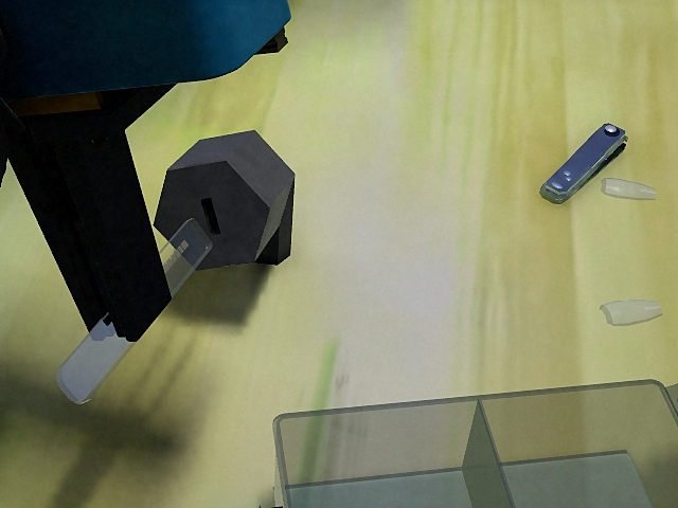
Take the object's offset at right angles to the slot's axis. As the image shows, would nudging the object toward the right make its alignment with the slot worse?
No

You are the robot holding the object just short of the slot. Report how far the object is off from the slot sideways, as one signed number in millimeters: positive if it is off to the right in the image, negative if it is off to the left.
-1.1 mm

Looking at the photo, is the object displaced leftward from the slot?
Yes

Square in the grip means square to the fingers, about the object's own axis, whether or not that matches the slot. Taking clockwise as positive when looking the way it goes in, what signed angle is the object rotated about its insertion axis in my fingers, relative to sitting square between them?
-21°

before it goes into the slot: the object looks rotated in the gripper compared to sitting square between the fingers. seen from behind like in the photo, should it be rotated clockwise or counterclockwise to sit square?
clockwise

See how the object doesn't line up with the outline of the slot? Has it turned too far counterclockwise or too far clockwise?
counterclockwise

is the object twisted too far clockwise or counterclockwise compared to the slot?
counterclockwise

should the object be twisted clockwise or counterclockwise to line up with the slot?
clockwise

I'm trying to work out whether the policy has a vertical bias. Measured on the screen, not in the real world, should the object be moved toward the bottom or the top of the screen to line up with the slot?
Top

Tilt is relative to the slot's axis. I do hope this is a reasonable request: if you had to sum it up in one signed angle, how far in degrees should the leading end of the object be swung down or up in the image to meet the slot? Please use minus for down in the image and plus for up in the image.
-11°

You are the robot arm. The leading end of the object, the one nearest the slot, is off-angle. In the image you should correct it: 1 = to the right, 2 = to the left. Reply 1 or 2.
2
